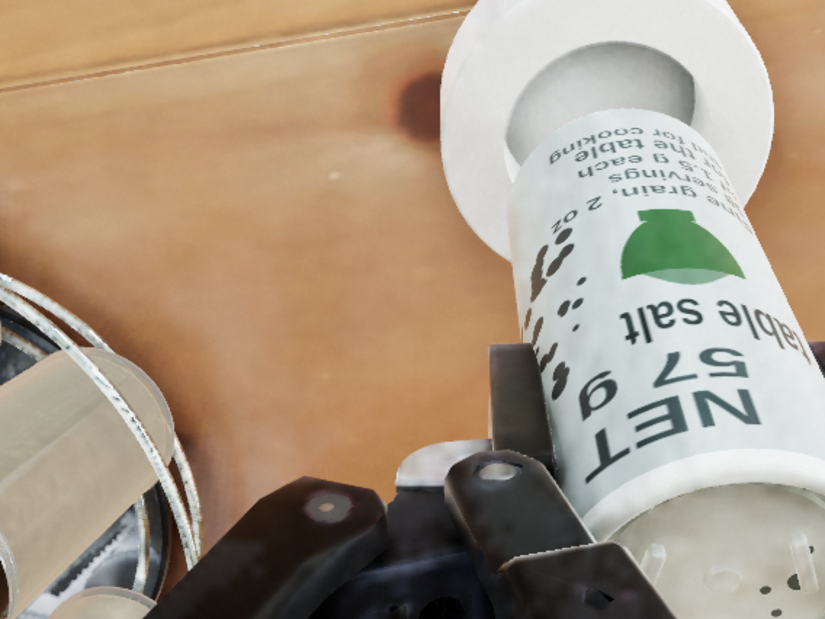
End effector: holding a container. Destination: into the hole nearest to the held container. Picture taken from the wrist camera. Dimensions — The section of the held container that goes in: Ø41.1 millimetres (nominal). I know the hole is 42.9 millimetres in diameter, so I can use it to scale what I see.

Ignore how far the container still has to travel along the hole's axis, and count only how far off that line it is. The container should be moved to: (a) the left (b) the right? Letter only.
b
